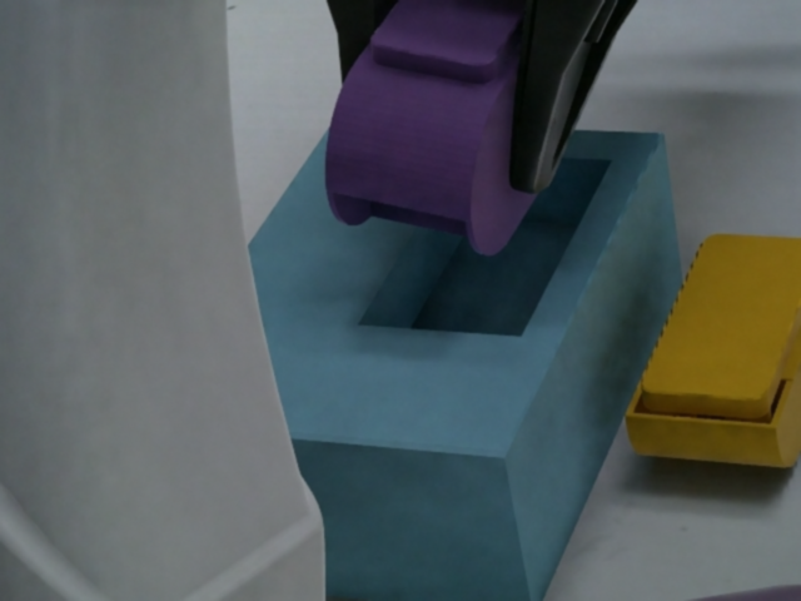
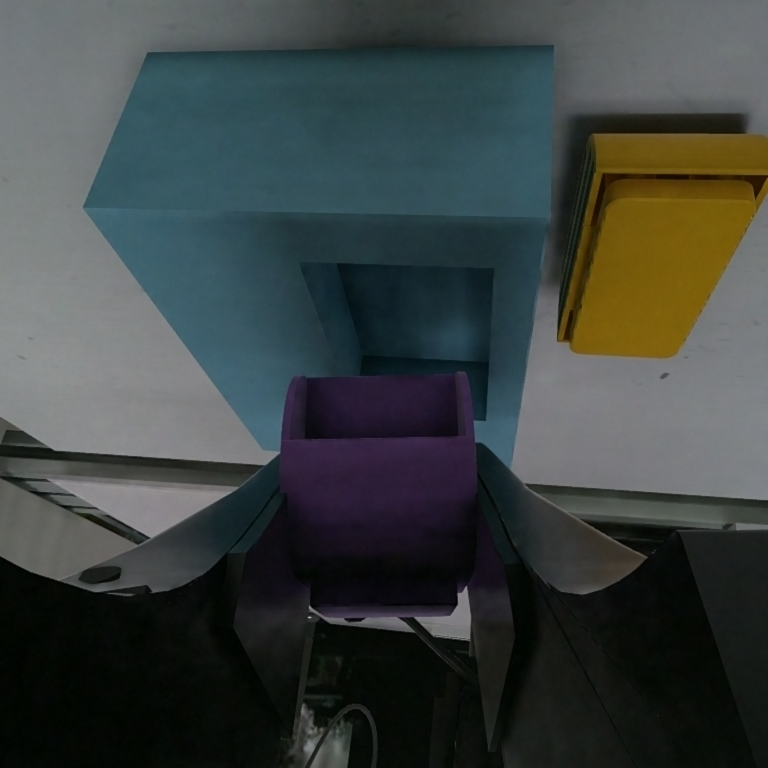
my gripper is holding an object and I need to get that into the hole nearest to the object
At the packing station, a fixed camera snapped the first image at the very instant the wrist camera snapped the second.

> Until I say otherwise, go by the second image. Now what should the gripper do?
Swing the object's back end 8° left and 3° toward the camera, pivoting on its leading end. Roll it 4° counterclockwise, as seen from its back end. Shift the object 4.0 mm right. Then slide it straight in.
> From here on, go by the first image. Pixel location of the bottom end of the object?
(463, 186)
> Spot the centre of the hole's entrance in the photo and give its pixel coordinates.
(489, 239)
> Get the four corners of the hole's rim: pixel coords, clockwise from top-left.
(460, 153), (612, 159), (521, 336), (357, 324)
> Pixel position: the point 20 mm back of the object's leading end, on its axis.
(458, 110)
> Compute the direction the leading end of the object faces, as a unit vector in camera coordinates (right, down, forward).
[0.07, 0.76, 0.65]
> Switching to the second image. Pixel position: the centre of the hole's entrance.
(408, 355)
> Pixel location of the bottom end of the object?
(383, 404)
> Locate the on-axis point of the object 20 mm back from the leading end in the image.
(384, 494)
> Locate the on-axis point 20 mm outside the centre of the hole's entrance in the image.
(398, 437)
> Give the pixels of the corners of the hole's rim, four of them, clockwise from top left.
(298, 261), (493, 268), (486, 421), (353, 412)
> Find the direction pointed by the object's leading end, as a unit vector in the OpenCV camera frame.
[-0.01, -0.92, 0.40]
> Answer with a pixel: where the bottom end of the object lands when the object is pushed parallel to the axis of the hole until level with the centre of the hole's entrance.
(391, 353)
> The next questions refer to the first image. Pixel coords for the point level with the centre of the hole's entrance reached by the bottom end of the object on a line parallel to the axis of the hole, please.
(472, 236)
